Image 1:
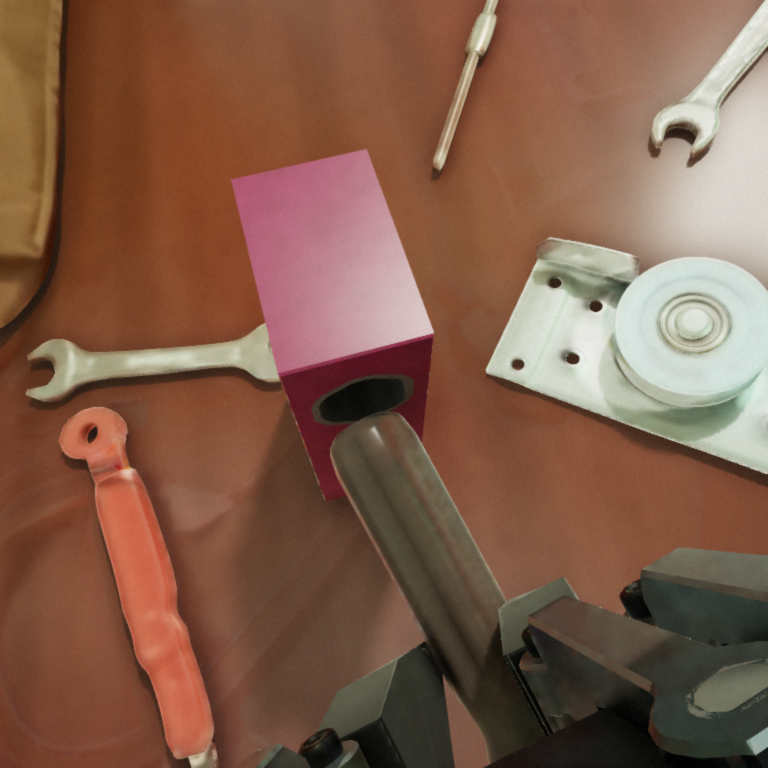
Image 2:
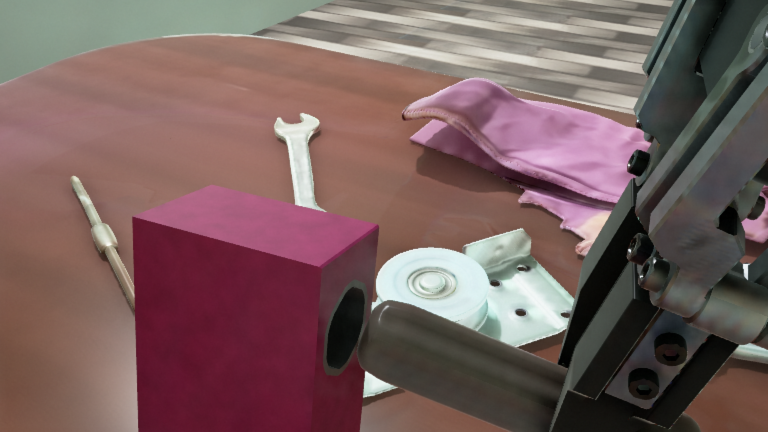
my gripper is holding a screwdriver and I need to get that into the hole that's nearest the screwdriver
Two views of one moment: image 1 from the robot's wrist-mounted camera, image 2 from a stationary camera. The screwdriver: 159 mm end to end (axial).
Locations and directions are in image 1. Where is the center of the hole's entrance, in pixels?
(363, 401)

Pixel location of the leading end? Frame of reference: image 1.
(358, 423)

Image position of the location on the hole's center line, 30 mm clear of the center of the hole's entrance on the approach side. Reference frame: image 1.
(400, 523)

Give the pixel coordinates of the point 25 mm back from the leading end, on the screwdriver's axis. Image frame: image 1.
(412, 522)

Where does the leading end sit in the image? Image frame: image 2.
(364, 329)

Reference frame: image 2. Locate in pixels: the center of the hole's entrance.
(346, 328)

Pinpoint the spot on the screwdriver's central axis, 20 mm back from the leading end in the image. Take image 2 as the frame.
(440, 360)

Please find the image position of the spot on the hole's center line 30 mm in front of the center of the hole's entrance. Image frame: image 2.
(458, 361)

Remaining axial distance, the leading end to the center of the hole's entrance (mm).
6 mm

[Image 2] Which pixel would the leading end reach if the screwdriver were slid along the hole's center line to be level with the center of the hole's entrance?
(342, 322)

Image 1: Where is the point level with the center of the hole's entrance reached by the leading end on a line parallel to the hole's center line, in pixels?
(351, 399)

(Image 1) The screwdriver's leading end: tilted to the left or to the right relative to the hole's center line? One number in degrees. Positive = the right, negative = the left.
-12

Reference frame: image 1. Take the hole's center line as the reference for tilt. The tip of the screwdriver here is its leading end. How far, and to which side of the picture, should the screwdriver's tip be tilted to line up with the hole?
12° to the right

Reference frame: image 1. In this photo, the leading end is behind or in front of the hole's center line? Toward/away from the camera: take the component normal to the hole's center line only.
In front

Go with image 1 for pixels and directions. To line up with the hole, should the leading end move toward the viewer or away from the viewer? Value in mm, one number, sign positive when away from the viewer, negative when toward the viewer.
+3

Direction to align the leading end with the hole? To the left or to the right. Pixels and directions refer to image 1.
Right

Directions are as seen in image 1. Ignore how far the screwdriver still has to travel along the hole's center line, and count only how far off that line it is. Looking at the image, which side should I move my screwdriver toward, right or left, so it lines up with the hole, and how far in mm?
Right, 3 mm

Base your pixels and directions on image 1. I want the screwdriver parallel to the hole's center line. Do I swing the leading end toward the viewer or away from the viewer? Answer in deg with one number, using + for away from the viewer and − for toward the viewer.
+15

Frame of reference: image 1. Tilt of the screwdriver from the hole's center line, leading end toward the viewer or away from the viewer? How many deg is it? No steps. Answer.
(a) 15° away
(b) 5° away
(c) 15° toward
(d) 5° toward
c
